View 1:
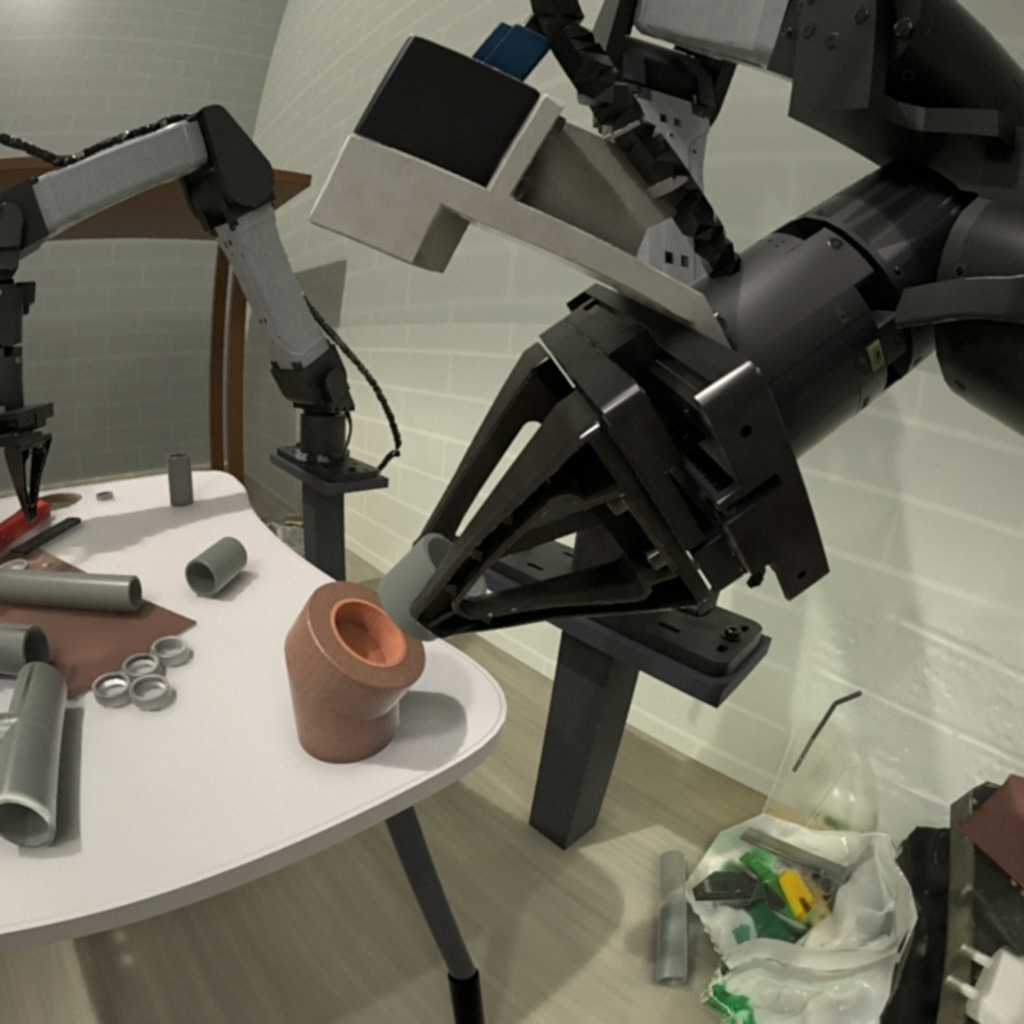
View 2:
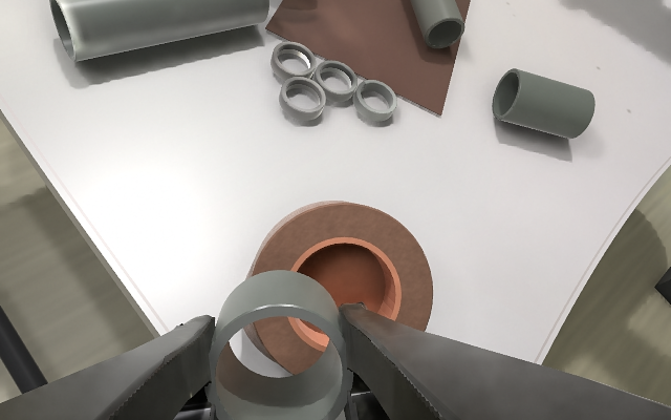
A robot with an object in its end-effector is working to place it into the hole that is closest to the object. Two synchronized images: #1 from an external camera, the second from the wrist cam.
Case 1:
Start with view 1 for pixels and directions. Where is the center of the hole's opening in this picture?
[369, 631]
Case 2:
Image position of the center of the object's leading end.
[410, 607]
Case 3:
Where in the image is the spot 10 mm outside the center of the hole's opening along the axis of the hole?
[381, 614]
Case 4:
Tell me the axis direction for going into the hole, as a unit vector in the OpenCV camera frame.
[-0.61, 0.72, 0.32]
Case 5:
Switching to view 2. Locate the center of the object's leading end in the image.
[279, 328]
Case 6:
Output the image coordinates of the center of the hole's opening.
[343, 296]
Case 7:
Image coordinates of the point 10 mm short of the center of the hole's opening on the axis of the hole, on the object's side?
[349, 304]
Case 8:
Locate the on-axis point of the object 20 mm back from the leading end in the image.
[279, 372]
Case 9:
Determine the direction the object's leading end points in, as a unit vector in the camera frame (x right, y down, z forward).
[-0.10, -0.16, 0.98]
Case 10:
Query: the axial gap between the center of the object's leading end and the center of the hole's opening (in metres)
0.0323 m
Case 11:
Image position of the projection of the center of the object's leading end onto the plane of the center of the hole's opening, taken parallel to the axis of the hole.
[276, 297]
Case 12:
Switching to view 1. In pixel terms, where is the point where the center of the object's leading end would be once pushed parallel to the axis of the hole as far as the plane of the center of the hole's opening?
[363, 665]
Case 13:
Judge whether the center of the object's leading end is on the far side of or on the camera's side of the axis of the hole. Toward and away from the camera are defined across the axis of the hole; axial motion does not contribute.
Camera's side
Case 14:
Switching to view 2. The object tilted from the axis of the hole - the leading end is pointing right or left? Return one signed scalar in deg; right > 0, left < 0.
1
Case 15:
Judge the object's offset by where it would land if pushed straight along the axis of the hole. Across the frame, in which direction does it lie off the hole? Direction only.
left
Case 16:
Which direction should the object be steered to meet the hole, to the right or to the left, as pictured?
It should be steered to the right.
